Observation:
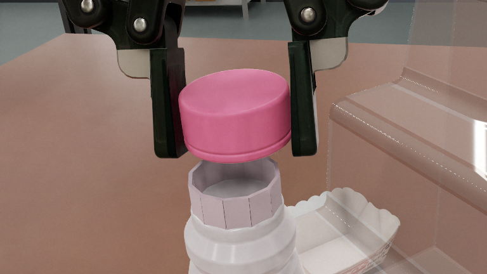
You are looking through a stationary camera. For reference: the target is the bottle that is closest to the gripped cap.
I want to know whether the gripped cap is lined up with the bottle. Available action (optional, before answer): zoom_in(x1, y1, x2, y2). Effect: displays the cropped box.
zoom_in(140, 60, 320, 240)
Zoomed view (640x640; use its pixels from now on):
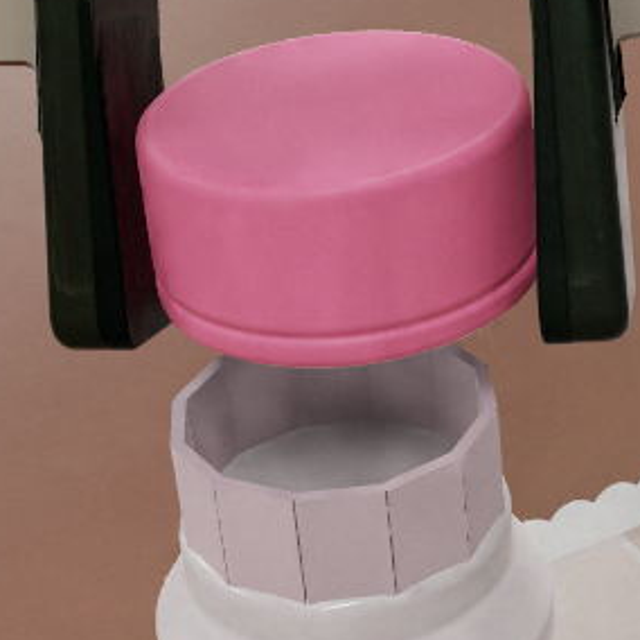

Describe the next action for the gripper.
Shift the gripped cap 3.4 mm left and 7.0 mm towards the camera. Then guide it straight on.

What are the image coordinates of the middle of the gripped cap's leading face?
(351, 271)

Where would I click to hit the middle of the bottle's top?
(332, 404)

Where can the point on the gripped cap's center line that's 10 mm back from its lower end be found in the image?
(340, 183)

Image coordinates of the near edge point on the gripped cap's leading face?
(364, 370)

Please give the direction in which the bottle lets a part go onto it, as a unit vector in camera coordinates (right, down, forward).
[0.09, 0.88, 0.47]

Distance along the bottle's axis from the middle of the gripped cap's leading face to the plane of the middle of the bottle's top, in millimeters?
11.2 mm

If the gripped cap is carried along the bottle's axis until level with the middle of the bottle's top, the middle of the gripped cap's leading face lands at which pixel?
(361, 365)

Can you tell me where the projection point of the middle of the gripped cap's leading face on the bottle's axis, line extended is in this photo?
(321, 308)
